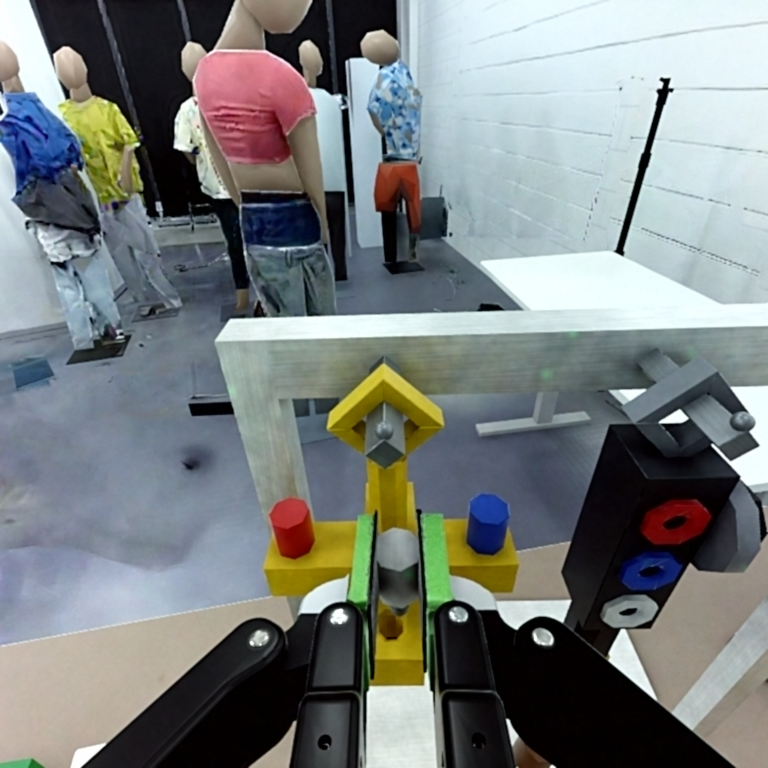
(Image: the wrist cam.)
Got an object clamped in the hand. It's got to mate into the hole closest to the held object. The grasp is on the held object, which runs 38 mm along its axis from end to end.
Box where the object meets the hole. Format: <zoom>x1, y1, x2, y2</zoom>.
<zoom>360, 540, 470, 650</zoom>
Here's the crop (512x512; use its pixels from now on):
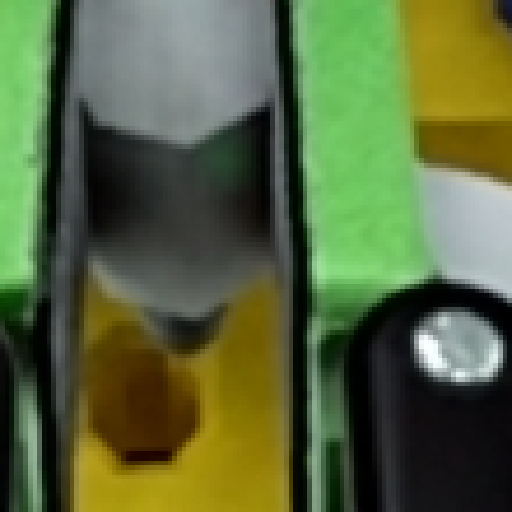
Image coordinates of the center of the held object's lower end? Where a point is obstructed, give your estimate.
(184, 338)
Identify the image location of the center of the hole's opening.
(145, 395)
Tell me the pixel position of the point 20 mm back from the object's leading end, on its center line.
(178, 189)
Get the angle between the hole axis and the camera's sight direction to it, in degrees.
27°
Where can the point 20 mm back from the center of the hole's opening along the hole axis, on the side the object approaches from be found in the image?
(138, 255)
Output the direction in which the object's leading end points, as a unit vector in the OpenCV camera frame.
[0.04, 0.84, 0.53]
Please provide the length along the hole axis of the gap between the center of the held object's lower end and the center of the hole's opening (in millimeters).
3.3 mm
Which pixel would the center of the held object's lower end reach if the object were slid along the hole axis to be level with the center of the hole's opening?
(185, 360)
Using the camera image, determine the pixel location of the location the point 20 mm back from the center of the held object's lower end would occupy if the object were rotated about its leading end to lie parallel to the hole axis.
(181, 194)
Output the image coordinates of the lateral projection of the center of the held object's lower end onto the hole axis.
(144, 373)
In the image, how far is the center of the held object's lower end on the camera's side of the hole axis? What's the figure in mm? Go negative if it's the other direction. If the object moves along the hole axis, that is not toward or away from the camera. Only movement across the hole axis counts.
-2.7
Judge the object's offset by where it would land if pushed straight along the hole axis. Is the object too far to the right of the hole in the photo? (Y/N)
Y
